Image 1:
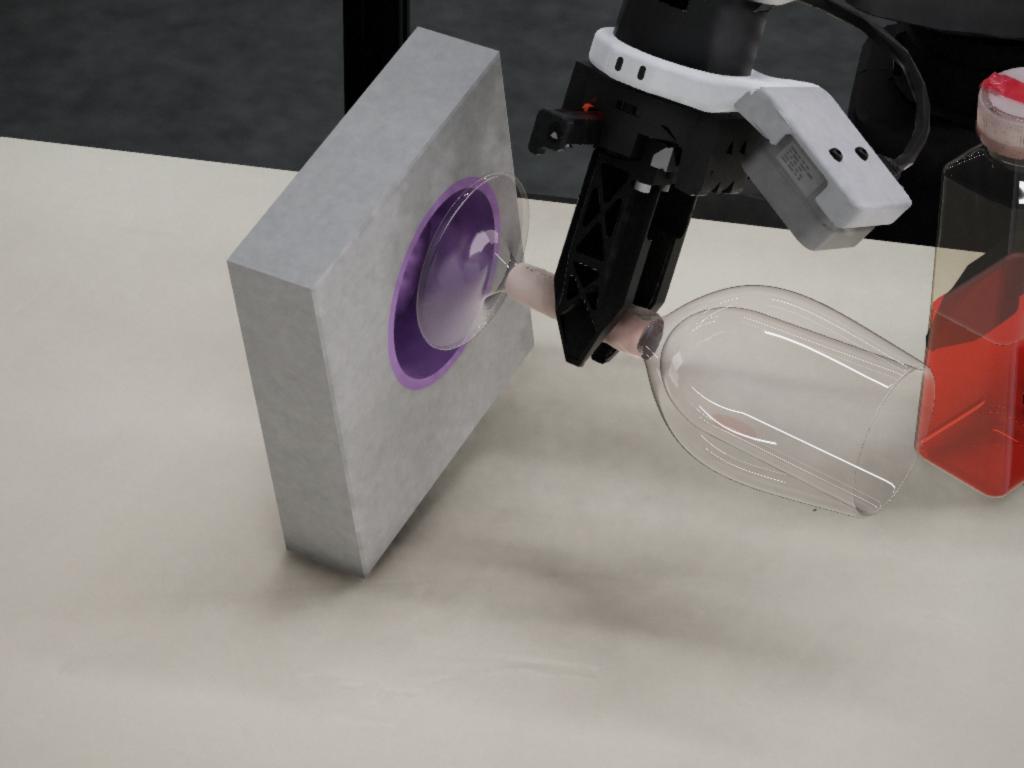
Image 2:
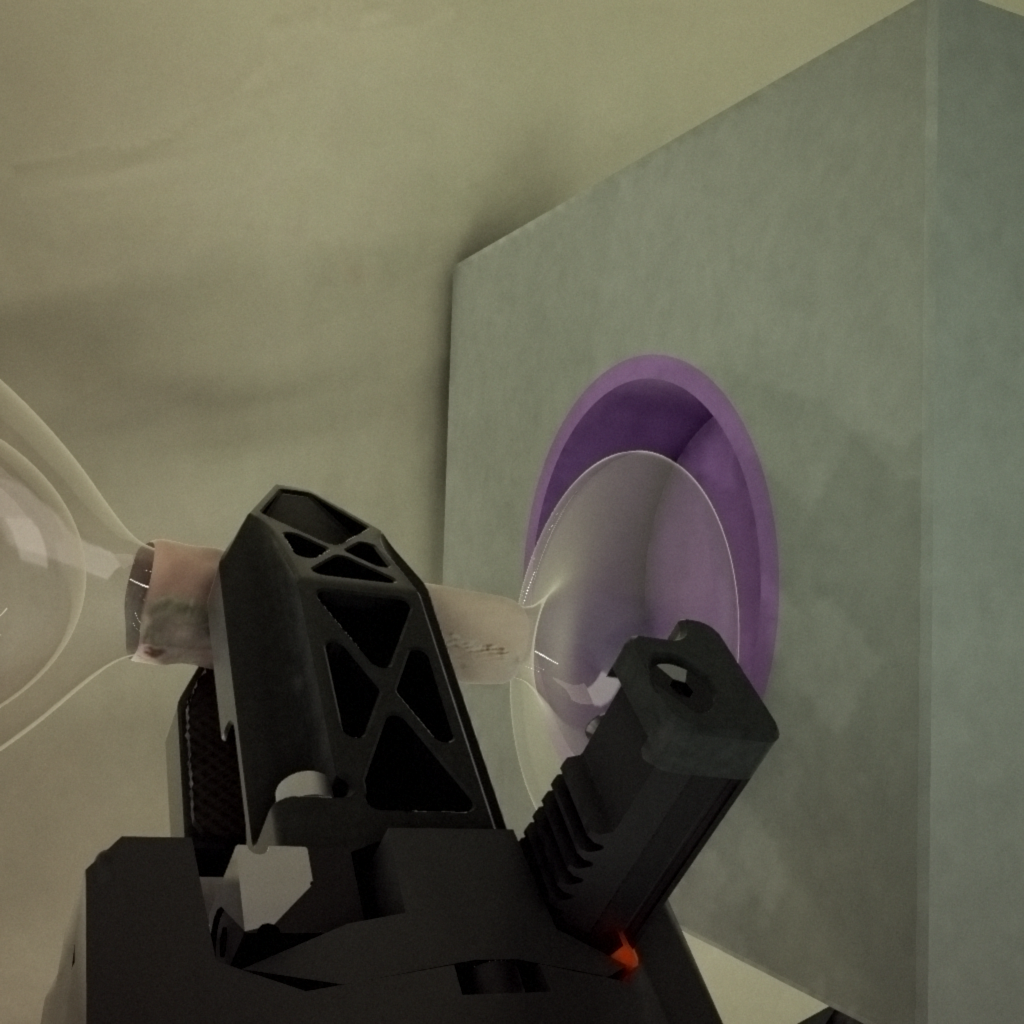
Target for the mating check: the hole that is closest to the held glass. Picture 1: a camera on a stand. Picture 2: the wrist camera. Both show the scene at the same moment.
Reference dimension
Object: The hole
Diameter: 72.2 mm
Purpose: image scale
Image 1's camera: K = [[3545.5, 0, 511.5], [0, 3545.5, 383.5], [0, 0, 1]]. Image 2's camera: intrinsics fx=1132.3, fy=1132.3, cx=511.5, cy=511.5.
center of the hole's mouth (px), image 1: (445,283)
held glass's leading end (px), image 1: (471,260)
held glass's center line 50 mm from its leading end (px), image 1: (585,309)
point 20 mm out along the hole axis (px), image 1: (493,299)
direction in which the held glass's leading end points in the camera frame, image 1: [-0.82, -0.37, 0.44]
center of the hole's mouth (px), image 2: (627,586)
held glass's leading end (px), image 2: (613,652)
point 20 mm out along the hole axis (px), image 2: (525,583)
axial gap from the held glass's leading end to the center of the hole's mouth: 4.8 mm
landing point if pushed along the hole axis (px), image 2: (637,652)
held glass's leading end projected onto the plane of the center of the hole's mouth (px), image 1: (459,256)
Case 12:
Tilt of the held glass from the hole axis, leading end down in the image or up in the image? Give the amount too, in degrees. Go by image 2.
down, 5°
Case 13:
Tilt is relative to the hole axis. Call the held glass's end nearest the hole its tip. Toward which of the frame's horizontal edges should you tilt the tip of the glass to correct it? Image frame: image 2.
Toward the top edge
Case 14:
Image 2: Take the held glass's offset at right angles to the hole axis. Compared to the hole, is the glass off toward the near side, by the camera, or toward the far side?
Toward the near side, 3.2 mm.
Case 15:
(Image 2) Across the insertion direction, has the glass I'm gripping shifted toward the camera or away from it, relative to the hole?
It has shifted toward the camera.
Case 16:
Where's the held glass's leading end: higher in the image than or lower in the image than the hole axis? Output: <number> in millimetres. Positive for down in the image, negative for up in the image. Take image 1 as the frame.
-11.0
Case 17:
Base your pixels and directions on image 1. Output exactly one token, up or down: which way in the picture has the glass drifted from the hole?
up
